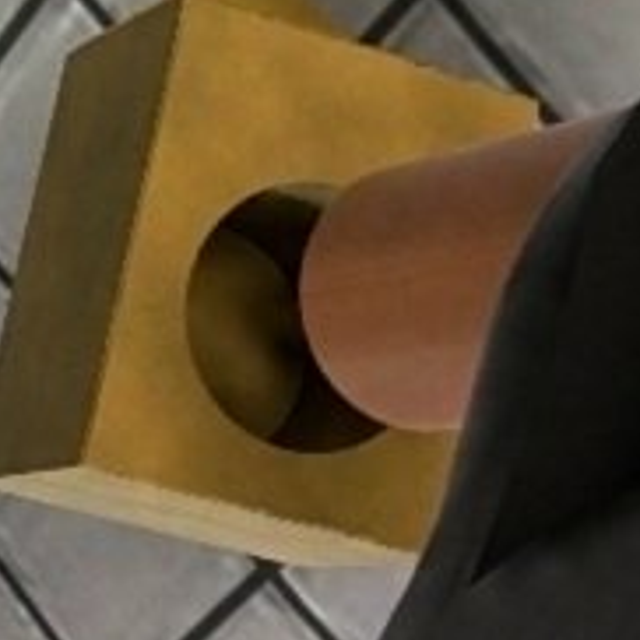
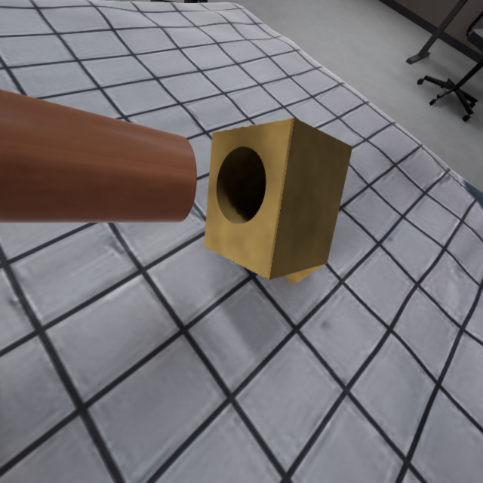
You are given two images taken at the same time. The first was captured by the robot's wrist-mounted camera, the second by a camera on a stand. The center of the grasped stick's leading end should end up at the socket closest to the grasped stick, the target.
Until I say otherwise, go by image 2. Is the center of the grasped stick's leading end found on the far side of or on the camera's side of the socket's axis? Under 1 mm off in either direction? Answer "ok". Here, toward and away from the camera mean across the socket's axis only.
far side
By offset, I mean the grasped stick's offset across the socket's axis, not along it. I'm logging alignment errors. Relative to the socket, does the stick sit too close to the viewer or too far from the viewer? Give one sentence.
It sits too far from the viewer.
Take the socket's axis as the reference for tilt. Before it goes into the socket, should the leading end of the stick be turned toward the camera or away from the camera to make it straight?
away
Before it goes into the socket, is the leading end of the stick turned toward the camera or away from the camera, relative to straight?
toward
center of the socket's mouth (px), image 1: (312, 316)
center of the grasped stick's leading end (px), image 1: (419, 296)
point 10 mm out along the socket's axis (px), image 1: (350, 308)
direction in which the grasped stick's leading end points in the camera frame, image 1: [-0.41, 0.11, 0.90]
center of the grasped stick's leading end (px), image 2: (178, 180)
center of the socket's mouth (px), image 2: (238, 186)
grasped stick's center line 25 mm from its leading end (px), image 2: (78, 168)
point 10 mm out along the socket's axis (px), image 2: (216, 184)
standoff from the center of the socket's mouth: 23 mm
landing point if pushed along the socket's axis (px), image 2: (235, 187)
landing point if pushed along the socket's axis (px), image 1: (326, 317)
